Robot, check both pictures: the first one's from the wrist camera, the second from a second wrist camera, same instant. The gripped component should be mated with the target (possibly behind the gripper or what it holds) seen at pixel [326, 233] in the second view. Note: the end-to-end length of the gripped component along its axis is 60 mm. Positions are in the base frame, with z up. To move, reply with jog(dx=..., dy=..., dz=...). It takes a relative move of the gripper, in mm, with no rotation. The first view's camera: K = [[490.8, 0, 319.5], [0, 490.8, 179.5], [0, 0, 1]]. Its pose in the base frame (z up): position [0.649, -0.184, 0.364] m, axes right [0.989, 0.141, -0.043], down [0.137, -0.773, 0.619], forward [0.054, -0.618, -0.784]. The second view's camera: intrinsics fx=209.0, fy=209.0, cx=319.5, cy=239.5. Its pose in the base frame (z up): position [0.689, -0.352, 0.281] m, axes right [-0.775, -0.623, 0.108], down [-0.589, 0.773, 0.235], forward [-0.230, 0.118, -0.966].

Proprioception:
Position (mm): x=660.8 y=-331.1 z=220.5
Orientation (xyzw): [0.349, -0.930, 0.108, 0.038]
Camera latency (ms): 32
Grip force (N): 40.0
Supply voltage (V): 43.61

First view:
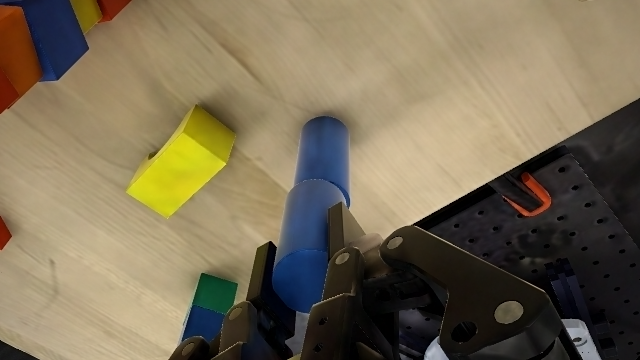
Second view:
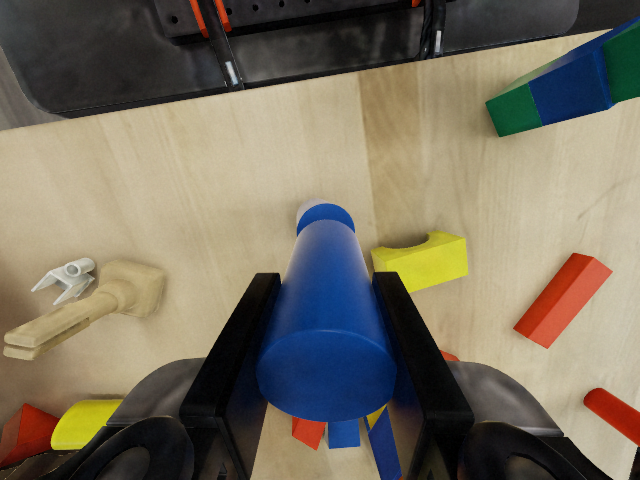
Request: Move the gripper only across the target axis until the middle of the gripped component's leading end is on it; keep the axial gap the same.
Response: jog(dx=2.8, dy=-4.9, dz=0.0)

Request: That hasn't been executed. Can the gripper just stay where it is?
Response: jog(dx=0.0, dy=0.0, dz=0.0)
